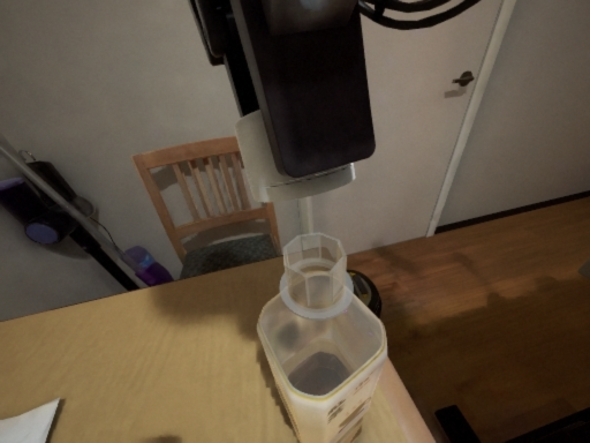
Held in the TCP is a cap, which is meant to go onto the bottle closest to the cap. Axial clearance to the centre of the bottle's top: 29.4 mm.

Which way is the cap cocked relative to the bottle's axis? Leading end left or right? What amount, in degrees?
right, 8 degrees

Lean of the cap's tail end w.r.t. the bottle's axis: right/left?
left

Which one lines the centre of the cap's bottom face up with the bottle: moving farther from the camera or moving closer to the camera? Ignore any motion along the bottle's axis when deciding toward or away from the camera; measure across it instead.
farther

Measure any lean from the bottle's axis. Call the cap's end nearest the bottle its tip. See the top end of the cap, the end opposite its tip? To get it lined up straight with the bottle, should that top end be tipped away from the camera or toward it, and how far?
Toward the camera, 15 degrees.

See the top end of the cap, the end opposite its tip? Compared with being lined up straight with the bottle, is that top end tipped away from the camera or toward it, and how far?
Away from the camera, 15 degrees.

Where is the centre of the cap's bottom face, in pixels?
(303, 186)

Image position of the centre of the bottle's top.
(313, 252)

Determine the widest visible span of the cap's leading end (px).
103 px

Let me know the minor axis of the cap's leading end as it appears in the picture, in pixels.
18 px

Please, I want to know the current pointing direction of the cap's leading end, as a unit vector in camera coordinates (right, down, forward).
[0.23, 0.92, 0.32]

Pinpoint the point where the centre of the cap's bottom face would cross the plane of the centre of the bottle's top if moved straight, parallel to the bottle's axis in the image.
(309, 256)

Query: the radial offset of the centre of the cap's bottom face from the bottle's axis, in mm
3 mm
